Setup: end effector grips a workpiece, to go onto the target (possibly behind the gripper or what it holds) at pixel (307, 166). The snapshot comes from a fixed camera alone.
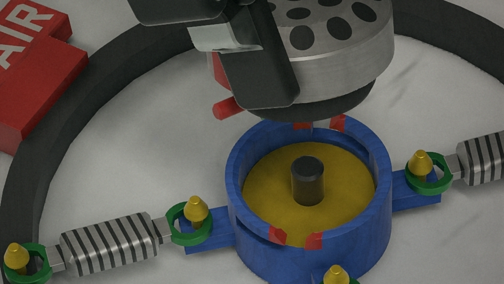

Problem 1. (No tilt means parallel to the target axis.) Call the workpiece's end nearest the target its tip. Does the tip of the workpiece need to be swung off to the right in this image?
No.
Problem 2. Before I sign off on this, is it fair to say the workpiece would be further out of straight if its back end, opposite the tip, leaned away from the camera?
Yes
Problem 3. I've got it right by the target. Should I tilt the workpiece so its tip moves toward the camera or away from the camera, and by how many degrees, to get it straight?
Tip away from the camera, 18°
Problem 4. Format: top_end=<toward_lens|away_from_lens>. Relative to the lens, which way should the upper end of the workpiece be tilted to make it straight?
top_end=toward_lens
